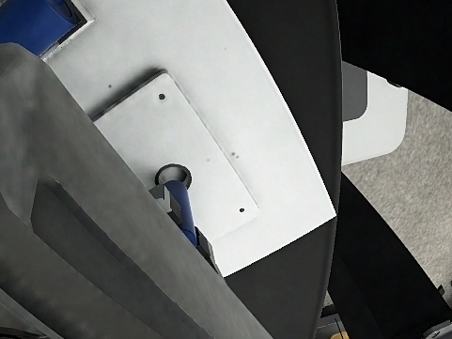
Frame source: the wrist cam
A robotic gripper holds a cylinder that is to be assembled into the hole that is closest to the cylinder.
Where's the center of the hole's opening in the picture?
[173, 180]

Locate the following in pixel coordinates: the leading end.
[173, 192]

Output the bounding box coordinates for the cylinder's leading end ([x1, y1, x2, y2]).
[159, 179, 187, 204]

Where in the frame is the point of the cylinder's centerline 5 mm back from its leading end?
[173, 196]

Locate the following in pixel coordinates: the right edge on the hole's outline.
[188, 178]

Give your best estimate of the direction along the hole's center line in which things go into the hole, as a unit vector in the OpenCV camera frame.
[0.00, -0.46, 0.89]

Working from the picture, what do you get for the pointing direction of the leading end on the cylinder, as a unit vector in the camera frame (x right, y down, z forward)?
[-0.01, -0.39, 0.92]

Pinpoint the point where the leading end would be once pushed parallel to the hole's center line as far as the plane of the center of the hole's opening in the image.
[173, 186]

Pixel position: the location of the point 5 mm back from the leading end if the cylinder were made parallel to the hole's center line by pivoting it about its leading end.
[173, 196]

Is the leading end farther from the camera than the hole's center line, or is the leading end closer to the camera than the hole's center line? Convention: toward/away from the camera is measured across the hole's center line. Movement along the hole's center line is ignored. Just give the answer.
Farther

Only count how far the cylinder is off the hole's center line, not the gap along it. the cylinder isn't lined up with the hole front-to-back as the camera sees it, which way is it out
back, away from the camera
